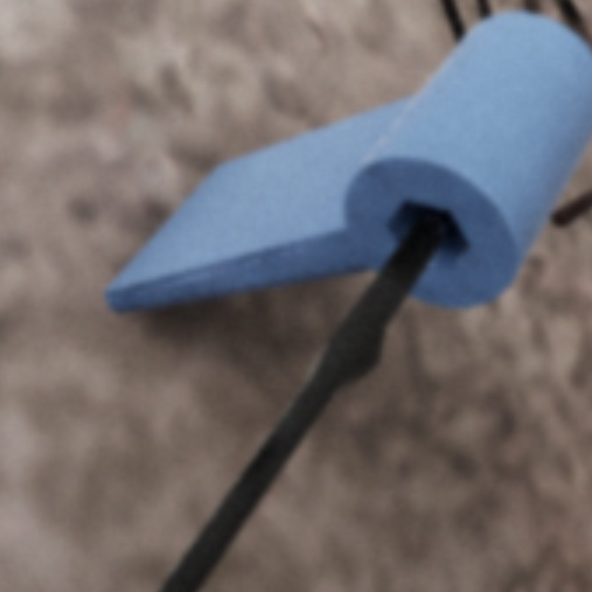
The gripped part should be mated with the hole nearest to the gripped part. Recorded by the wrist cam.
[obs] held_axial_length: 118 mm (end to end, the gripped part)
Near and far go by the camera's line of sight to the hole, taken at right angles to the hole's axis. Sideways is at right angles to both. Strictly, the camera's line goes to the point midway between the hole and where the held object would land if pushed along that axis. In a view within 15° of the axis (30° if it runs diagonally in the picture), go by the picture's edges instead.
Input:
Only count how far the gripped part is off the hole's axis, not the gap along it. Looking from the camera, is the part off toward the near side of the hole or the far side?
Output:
Near side
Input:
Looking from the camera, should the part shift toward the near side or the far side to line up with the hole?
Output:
Far side
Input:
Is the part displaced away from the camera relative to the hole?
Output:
No
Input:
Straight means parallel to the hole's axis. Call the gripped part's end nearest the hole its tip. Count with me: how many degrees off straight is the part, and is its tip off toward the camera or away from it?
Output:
3.8 degrees, away from the camera.
